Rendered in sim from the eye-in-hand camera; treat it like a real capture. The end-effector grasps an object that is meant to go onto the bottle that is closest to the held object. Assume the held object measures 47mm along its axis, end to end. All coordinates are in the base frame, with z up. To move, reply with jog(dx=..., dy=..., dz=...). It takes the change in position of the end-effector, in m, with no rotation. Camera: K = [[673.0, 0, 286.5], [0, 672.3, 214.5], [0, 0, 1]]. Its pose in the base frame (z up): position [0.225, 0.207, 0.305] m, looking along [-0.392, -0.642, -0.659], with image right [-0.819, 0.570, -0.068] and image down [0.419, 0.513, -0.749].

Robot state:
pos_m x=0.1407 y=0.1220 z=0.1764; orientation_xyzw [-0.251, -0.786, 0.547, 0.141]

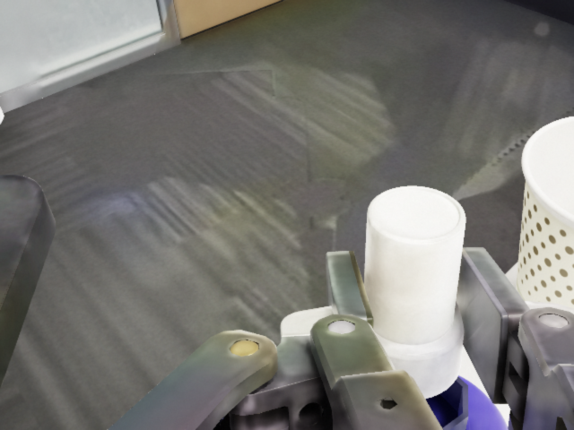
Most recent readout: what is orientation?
[-0.251, -0.786, 0.547, 0.141]
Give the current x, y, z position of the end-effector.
x=0.1407 y=0.1220 z=0.1764
